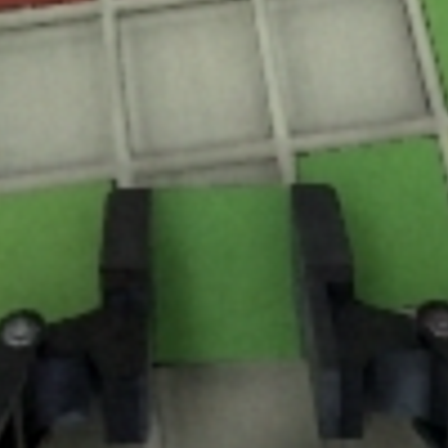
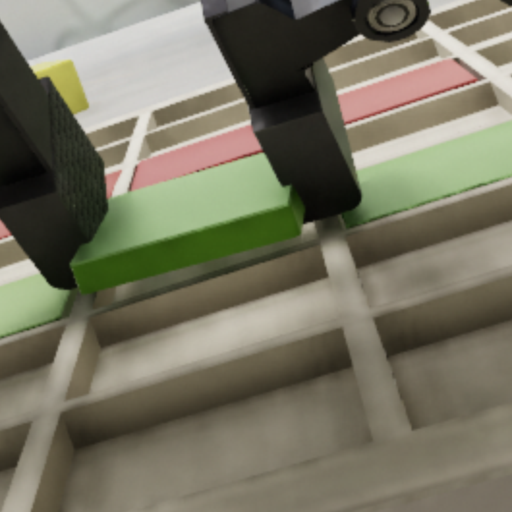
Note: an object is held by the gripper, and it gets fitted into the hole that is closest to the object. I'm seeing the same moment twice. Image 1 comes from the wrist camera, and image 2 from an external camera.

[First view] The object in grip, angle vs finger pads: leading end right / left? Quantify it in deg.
Unclear from this view: somewhere between 19 degrees left and 28 degrees right. A closer look or another angle would help.
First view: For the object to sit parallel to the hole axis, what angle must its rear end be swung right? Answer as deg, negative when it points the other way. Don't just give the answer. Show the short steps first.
Leading end at (222, 268)
10 mm back along its center line: (224, 275)
If it were straight, that would be at (223, 272)
The difference has a component of 0.9 px right
At about 6.21 px/mm, that's 0.9 / 6.21 = 0.1 mm
Its rear end leans asin(0.1 / 10) = 1° that way, so its leading end points left
So: -1
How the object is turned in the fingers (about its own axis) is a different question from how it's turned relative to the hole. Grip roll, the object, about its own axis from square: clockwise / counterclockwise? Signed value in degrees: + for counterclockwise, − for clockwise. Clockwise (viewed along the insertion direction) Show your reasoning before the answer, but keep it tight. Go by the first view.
Across its leading end, its midline runs from (146, 269) to (297, 267)
Square in the fingers, that would run from (146, 270) to (297, 267)
So it's rolled about 0°
So: 0
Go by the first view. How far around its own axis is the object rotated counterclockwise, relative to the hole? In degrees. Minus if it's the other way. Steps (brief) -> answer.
Across its leading end, its midline runs from (146, 269) to (297, 267)
Matched to the hole, that would run from (147, 279) to (296, 257)
So it's rolled about 7° clockwise
So: -7
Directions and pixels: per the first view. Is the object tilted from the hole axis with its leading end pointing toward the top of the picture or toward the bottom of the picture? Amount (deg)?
up, 3 degrees
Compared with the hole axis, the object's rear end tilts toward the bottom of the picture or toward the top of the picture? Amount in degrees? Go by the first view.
down, 3 degrees
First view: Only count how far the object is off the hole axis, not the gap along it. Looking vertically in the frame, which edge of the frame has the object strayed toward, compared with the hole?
The bottom edge
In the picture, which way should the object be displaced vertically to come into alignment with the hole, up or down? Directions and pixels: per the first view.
Up
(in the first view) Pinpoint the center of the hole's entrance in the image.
(216, 248)
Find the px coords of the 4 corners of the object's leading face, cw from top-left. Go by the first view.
(146, 187), (292, 185), (303, 355), (147, 357)
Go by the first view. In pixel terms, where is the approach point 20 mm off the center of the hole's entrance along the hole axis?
(218, 253)
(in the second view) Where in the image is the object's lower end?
(200, 229)
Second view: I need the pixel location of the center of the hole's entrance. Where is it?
(204, 245)
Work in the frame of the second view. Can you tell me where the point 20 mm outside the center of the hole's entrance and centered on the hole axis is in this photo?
(147, 89)
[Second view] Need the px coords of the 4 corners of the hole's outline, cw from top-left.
(108, 251), (305, 187), (319, 238), (90, 310)
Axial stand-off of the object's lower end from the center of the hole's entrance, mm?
2.6 mm
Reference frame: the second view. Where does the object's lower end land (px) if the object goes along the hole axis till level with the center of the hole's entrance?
(207, 250)
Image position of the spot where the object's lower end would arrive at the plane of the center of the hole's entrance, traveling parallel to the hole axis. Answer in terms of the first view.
(221, 267)
